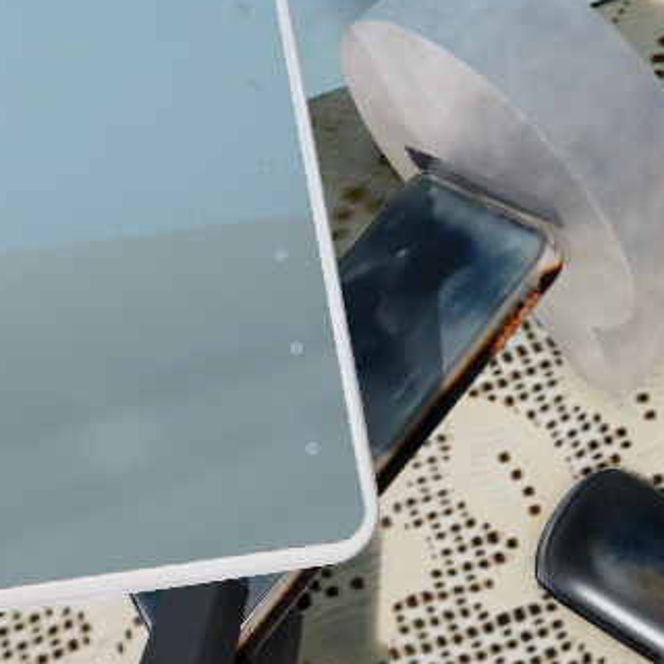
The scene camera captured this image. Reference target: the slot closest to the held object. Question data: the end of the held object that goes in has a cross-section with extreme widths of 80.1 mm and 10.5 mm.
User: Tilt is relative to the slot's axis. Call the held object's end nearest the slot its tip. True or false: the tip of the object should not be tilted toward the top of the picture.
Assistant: True
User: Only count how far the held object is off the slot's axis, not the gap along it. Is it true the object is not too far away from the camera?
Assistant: Yes
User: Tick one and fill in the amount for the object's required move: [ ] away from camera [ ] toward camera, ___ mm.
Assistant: Away from camera, 7.3 mm
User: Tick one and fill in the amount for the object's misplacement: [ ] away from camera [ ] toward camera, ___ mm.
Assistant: Toward camera, 7.3 mm
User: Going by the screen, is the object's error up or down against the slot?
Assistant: The error is down on the screen.
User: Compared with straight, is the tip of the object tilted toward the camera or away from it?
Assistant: The tip is tilted 10° toward the camera.
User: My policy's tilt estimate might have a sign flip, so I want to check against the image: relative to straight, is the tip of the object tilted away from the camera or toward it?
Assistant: The tip is tilted toward the camera.
